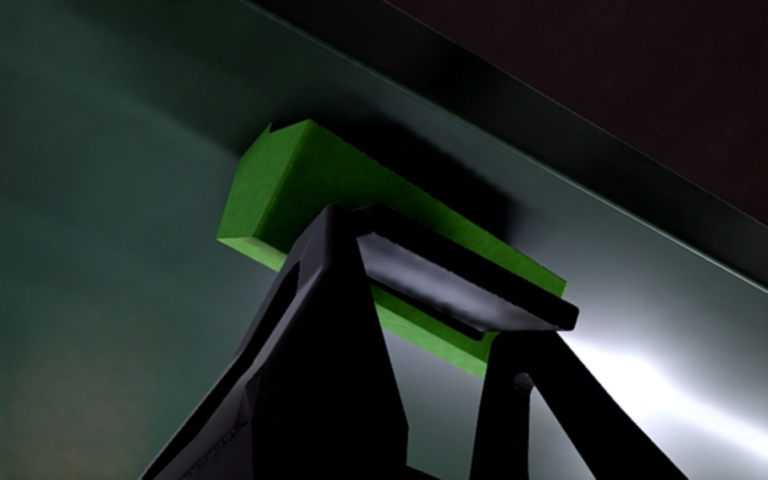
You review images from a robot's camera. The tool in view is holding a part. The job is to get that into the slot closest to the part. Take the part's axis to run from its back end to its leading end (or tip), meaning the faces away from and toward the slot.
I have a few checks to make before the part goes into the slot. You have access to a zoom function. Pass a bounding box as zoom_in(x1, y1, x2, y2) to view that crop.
zoom_in(160, 90, 530, 460)
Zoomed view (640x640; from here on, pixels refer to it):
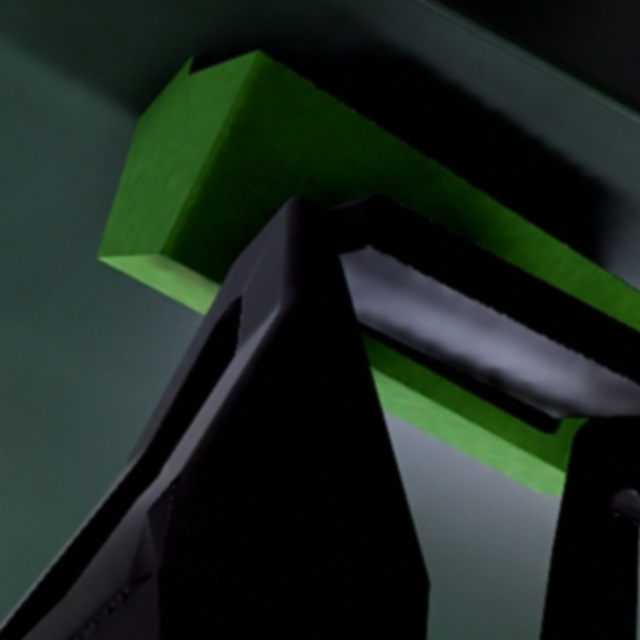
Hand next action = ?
Swing the part's back end 5 degrees down in the image, pivoting on its leading end. Twist it 2 degrees clockwise, as seen from its back end. Shift the part 2.2 mm farther from the camera. Then push it straight in.
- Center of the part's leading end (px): (415, 328)
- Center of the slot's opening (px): (420, 328)
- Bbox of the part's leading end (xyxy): [242, 227, 570, 421]
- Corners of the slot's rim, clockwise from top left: (270, 205), (577, 383), (554, 439), (241, 265)
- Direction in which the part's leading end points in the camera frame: [-0.46, 0.10, 0.88]
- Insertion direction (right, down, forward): [-0.48, 0.02, 0.88]
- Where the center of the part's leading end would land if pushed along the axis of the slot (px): (405, 328)
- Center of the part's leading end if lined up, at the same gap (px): (430, 329)
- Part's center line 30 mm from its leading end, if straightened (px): (545, 335)
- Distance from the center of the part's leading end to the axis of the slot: 2.2 mm
